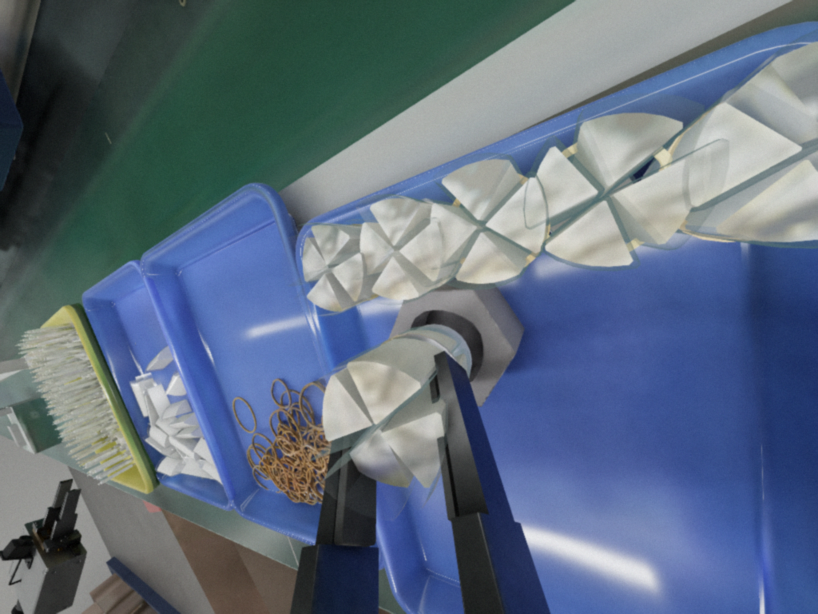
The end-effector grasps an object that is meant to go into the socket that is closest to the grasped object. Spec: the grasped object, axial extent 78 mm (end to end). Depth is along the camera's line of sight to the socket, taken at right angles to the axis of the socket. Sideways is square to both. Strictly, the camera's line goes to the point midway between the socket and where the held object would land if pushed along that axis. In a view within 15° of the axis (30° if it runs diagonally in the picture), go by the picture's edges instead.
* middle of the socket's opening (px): (443,348)
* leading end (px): (436,358)
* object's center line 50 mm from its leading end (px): (401,400)
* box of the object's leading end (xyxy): [404, 323, 472, 391]
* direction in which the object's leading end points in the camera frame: [0.34, -0.13, 0.93]
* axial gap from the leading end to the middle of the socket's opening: 5 mm
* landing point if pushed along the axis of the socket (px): (440,354)
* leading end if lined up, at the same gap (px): (439,352)
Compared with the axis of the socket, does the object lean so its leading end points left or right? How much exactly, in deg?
left, 1°
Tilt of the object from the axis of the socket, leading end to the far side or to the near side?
far side
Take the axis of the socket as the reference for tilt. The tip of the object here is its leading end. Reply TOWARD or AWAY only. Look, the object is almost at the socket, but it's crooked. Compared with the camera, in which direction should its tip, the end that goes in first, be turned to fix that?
TOWARD
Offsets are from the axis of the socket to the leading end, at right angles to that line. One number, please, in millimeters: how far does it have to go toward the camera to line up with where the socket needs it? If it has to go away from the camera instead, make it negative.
+4 mm
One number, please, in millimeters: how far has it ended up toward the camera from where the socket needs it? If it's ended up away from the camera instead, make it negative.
-4 mm
